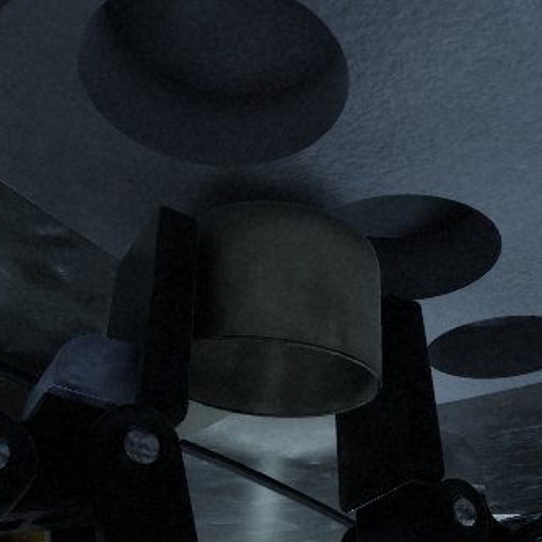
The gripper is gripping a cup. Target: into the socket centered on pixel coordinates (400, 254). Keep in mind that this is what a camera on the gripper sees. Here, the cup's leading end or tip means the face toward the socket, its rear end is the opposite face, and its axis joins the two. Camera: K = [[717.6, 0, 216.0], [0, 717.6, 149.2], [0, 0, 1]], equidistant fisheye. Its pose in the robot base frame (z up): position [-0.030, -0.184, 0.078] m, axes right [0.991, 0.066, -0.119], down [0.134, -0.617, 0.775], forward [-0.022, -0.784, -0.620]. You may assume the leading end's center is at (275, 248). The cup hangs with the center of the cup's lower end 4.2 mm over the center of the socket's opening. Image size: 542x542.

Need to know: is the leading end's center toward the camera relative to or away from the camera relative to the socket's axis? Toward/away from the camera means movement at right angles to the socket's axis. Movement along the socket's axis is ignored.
Toward
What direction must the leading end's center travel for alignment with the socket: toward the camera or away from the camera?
Away
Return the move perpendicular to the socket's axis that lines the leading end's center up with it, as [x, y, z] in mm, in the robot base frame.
[25.8, -3.4, 0.0]
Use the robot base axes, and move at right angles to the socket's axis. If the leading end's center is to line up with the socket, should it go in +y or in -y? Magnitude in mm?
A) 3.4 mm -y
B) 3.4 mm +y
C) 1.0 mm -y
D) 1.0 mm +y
A
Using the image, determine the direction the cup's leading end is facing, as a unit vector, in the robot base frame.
[0.00, 0.02, -1.00]
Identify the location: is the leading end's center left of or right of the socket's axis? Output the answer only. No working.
Left
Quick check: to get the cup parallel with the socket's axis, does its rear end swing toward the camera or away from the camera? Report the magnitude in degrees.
Toward, 1°
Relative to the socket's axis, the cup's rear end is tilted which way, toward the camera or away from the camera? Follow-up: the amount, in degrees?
Away, 1°
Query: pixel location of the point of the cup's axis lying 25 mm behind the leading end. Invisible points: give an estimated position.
(264, 370)
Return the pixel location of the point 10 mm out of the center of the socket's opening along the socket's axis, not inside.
(400, 297)
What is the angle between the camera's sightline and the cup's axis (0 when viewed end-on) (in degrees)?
60°
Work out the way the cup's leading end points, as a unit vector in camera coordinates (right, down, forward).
[0.12, -0.79, 0.60]
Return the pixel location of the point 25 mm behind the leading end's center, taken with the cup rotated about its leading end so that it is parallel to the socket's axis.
(264, 369)
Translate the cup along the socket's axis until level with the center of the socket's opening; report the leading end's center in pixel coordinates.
(277, 229)
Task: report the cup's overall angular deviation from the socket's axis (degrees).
1°
